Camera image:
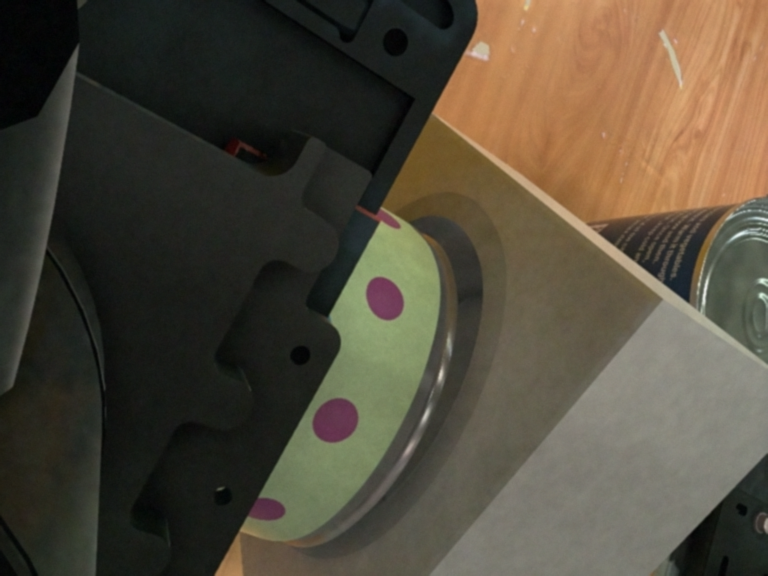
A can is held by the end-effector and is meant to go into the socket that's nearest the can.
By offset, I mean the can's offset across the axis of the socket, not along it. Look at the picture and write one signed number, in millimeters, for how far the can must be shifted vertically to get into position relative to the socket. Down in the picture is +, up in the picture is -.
-6.5 mm

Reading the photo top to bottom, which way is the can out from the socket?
Toward the bottom

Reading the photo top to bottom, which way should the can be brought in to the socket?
Toward the top

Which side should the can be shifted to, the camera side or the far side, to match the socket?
The far side, 3.8 mm.

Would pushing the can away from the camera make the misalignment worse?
No

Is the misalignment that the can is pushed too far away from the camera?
No
